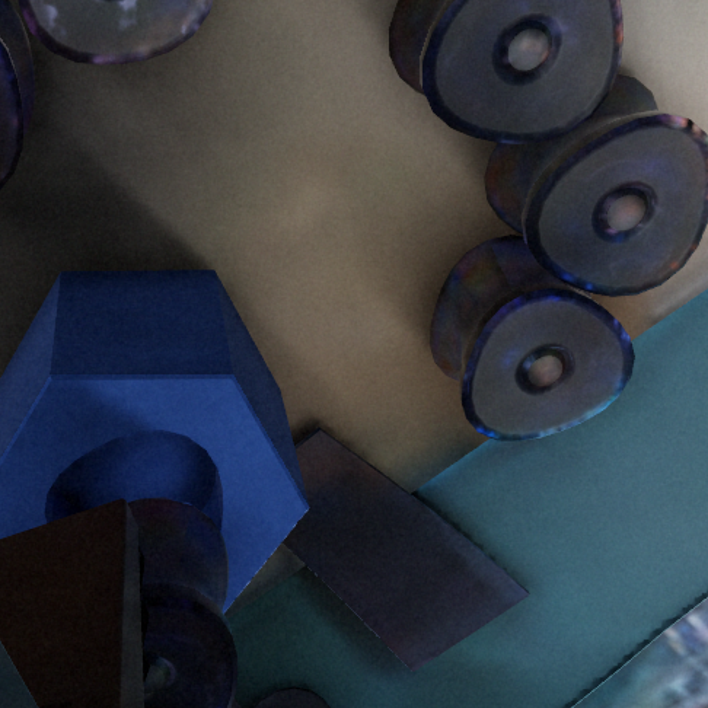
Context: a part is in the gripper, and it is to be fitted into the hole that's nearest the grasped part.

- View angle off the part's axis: 36 degrees
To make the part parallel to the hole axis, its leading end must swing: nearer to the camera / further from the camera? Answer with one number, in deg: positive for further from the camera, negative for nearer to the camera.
0
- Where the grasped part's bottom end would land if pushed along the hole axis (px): (140, 522)
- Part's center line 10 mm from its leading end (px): (143, 620)
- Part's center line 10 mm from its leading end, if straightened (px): (143, 620)
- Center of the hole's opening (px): (139, 510)
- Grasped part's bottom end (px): (142, 572)
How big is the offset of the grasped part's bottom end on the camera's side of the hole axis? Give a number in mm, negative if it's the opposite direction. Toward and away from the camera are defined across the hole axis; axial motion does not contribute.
-2.0
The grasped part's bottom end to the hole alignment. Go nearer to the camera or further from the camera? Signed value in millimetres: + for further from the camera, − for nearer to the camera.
-2.0
